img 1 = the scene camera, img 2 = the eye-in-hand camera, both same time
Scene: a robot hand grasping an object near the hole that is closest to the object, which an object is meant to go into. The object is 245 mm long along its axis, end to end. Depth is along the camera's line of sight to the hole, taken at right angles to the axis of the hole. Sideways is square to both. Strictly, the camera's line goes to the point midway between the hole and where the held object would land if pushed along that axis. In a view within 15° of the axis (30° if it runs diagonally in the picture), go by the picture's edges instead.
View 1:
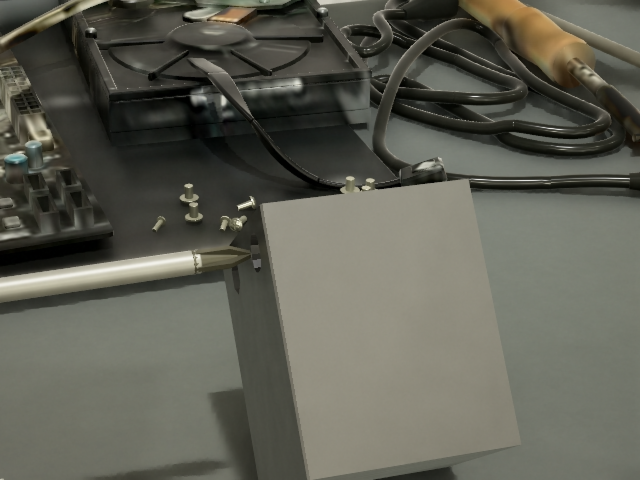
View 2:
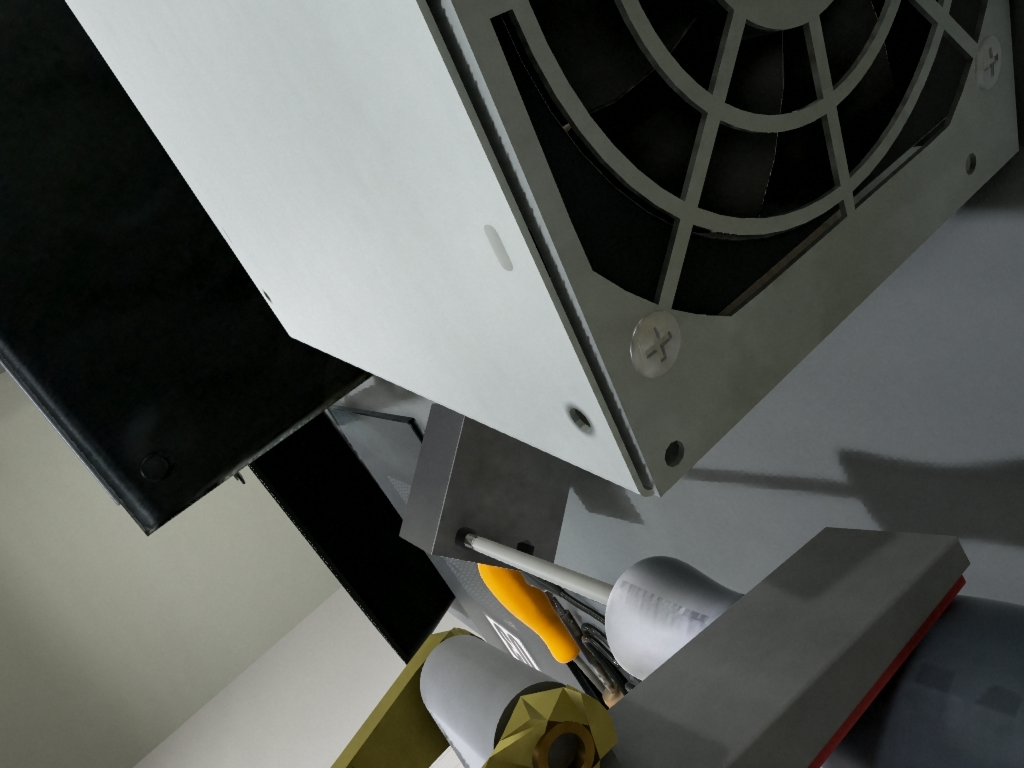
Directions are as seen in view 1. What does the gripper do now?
It's lined up and straight, so slide it straight in.
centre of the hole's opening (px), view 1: (255, 252)
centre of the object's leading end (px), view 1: (250, 254)
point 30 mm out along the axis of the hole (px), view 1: (129, 269)
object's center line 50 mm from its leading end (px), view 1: (36, 285)
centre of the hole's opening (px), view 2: (465, 538)
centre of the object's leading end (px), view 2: (466, 538)
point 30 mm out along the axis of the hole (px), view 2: (493, 551)
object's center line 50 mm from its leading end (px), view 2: (519, 559)
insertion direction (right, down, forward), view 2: [-0.40, 0.05, 0.92]
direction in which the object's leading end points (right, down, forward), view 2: [-0.42, 0.06, 0.91]
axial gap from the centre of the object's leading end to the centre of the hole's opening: 1 mm
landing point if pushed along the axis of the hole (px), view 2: (465, 538)
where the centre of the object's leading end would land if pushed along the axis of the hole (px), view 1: (255, 253)
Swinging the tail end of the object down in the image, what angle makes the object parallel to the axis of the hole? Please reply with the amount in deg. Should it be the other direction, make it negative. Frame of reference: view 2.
+1
